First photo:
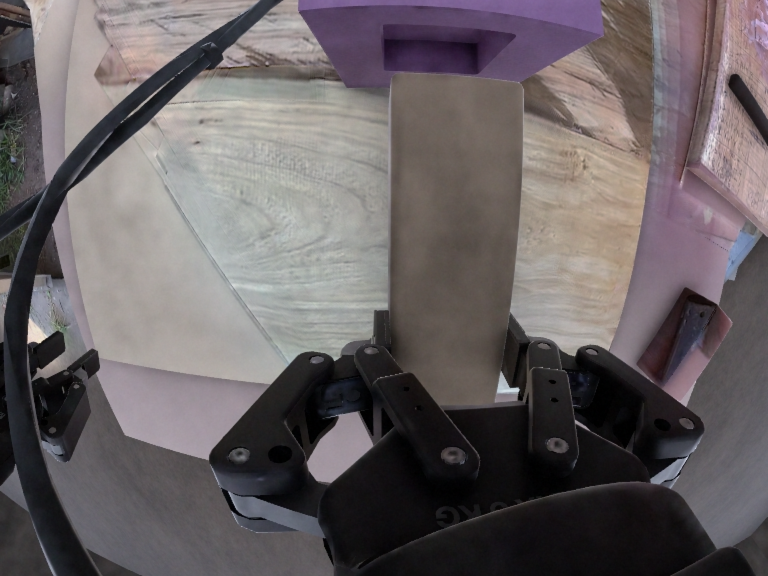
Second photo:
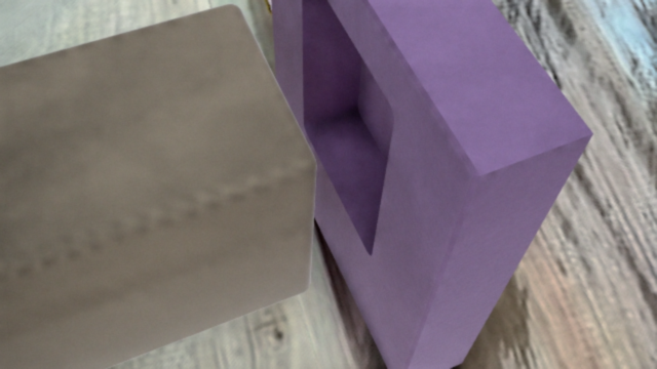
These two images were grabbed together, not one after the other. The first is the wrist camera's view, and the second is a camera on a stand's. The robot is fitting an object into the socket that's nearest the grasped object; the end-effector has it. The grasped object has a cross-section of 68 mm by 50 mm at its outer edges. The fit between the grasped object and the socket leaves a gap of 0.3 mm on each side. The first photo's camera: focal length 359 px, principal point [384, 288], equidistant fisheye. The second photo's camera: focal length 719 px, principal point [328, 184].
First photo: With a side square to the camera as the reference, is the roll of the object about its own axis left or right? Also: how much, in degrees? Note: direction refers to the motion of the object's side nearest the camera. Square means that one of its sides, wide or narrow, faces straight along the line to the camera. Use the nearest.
right, 10 degrees
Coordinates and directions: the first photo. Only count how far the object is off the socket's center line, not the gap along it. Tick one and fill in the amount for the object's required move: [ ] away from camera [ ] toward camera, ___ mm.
Toward camera, 2.7 mm
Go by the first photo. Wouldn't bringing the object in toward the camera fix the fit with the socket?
Yes
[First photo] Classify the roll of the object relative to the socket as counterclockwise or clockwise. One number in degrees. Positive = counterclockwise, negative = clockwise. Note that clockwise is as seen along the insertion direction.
-1
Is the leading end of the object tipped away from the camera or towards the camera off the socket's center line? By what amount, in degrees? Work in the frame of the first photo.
away, 1 degree
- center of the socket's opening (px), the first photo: [439, 53]
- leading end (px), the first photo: [445, 92]
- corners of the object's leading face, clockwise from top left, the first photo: [392, 70], [524, 81], [479, 107], [389, 103]
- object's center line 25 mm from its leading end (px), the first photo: [445, 145]
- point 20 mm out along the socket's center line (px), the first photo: [439, 94]
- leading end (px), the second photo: [279, 158]
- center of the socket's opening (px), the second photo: [339, 122]
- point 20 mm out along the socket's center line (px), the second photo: [268, 146]
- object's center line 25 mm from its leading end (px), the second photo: [185, 189]
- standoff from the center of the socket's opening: 18.2 mm
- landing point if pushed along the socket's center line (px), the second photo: [343, 135]
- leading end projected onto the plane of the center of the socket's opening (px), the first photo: [444, 55]
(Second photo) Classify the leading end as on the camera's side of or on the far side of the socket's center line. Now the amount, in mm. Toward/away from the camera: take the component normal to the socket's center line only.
far side, 0.4 mm
